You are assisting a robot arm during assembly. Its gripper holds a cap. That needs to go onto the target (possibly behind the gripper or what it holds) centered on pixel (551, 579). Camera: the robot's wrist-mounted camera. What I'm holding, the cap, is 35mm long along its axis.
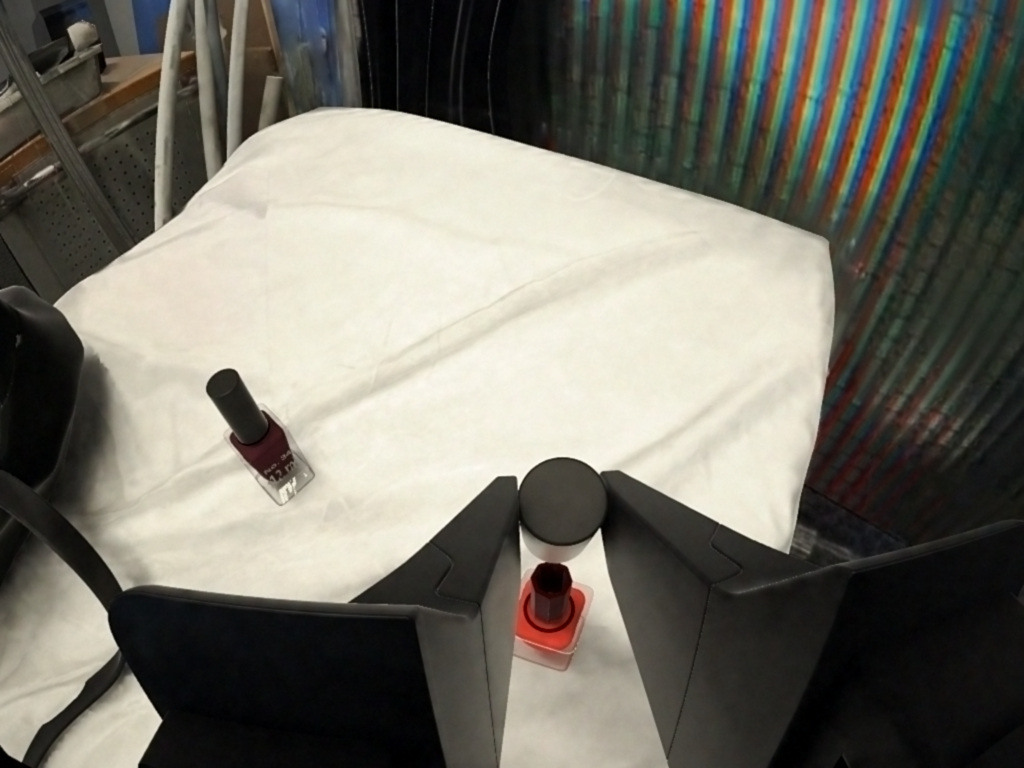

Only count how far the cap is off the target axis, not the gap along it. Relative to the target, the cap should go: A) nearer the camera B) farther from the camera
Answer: A
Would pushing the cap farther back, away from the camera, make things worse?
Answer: Yes
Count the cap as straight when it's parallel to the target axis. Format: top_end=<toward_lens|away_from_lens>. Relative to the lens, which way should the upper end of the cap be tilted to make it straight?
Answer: top_end=away_from_lens
